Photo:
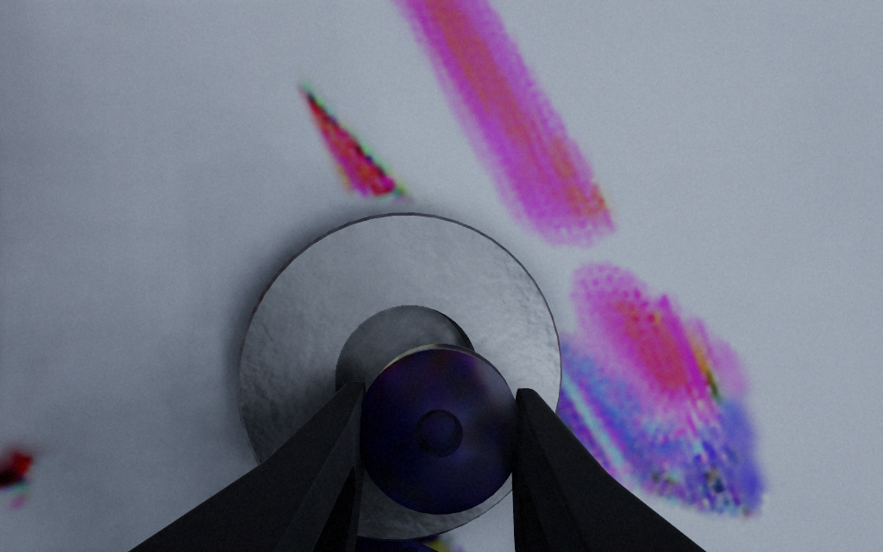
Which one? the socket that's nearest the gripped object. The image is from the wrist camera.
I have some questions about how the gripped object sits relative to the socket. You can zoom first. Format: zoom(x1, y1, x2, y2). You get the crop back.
zoom(310, 220, 620, 530)
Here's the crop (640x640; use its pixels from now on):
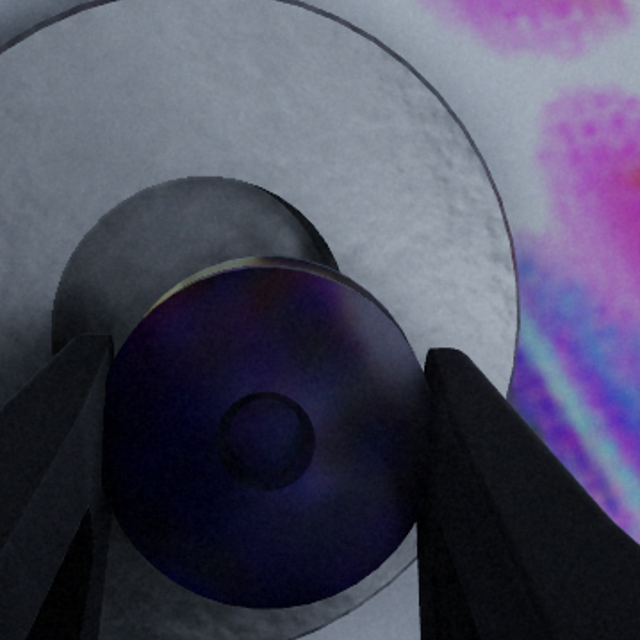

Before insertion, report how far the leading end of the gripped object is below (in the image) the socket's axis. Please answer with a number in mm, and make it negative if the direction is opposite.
6

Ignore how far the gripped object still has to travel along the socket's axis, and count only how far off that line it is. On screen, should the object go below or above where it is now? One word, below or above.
above

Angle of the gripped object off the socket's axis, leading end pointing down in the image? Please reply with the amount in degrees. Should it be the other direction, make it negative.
1.2

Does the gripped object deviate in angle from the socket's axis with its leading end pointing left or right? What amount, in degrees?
13.9 deg right

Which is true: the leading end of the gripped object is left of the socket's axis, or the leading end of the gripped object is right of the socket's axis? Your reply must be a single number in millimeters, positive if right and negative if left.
4

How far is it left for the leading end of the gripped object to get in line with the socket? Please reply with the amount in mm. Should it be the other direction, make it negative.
4
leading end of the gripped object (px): (268, 409)
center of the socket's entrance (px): (203, 326)
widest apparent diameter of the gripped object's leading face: 313 px
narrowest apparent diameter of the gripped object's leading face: 308 px
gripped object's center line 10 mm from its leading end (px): (265, 437)
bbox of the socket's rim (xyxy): [51, 176, 348, 476]
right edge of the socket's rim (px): (348, 320)
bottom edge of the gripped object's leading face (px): (268, 565)
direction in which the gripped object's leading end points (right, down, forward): [0.02, 0.00, 1.00]
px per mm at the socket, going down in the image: 10.6

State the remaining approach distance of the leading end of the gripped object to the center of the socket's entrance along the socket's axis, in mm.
Can't tell exactly when looking along the axis: about 1 to 15 mm. A look from the side would settle it.
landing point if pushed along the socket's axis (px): (249, 389)
